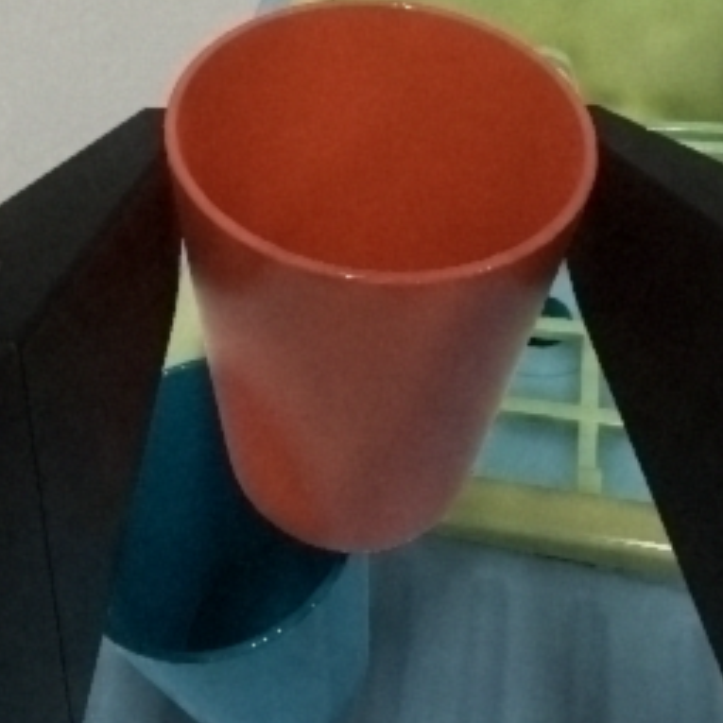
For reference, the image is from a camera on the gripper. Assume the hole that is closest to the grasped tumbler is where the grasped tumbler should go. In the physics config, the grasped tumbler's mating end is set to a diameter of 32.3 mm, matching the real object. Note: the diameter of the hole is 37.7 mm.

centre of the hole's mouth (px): (207, 491)
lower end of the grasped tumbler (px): (348, 436)
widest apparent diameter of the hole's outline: 307 px
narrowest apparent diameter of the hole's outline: 268 px
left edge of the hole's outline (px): (64, 547)
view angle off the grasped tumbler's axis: 33°
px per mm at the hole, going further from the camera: 7.2
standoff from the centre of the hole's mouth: 0.54 cm
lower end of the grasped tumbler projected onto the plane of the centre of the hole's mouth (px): (353, 457)
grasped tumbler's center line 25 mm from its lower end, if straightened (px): (320, 320)
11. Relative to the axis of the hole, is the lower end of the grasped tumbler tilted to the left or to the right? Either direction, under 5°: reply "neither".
left
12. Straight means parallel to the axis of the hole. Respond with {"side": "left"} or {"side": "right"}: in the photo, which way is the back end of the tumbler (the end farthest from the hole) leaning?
{"side": "right"}
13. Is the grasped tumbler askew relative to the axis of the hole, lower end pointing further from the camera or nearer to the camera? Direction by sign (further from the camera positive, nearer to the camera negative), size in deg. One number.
0
